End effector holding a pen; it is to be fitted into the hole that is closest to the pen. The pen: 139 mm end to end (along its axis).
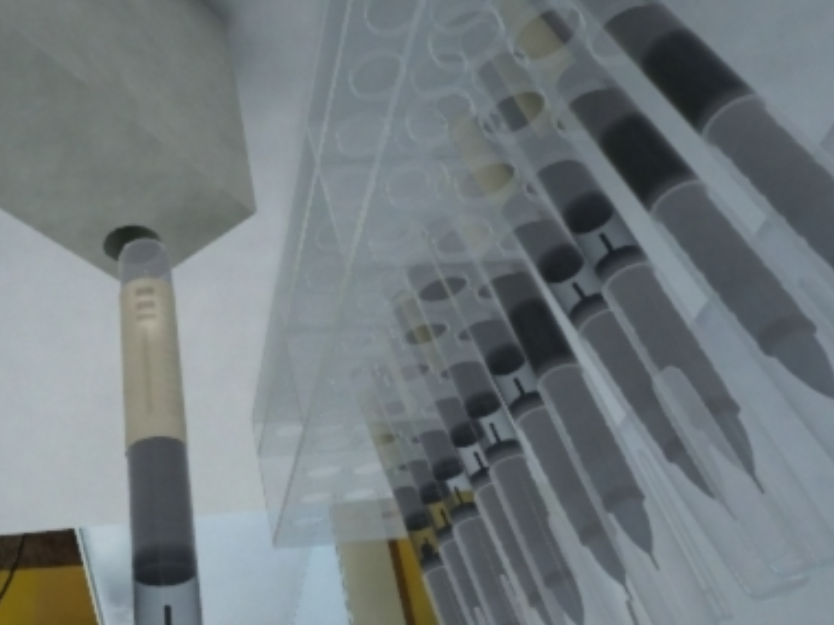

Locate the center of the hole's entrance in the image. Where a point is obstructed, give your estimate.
(132, 245)
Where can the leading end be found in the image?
(143, 250)
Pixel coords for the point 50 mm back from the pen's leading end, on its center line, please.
(159, 488)
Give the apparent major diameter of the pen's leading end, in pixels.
47 px
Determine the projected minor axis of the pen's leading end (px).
32 px
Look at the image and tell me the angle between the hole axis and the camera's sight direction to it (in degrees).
47 degrees
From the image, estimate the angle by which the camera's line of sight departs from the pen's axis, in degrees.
48 degrees
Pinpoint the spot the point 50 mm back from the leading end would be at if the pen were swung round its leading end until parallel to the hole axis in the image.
(156, 488)
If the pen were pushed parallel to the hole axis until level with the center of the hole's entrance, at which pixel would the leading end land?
(142, 216)
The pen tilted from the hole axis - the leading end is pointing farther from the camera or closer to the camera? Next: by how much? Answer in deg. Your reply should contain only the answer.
0 degrees
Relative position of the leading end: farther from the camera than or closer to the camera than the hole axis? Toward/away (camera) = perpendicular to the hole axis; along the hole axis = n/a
closer
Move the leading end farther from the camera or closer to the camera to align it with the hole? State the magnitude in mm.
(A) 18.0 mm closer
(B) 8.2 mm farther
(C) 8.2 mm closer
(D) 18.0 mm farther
B
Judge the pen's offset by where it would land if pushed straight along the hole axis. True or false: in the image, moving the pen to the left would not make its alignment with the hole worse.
True
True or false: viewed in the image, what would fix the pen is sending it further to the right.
False
